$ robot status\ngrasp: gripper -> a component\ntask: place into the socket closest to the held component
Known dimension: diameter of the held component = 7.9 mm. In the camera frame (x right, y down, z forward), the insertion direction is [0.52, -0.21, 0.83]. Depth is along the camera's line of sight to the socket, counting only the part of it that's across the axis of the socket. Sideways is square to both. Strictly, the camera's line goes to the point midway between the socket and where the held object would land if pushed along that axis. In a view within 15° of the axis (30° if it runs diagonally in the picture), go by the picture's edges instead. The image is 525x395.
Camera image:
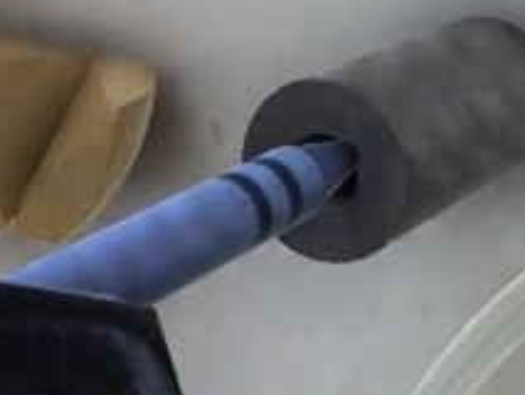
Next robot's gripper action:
Move the component 0.6 mm down in the image and 5.3 mm away from the camera. Then push it straight in.
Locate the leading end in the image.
(347, 154)
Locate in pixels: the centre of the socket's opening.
(322, 172)
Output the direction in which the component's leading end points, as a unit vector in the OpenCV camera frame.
[0.53, -0.22, 0.82]
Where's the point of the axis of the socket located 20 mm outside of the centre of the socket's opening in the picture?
(229, 217)
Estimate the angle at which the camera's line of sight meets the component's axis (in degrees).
31.4
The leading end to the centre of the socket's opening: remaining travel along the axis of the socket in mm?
2.3 mm
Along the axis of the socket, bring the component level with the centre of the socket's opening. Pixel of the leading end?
(356, 150)
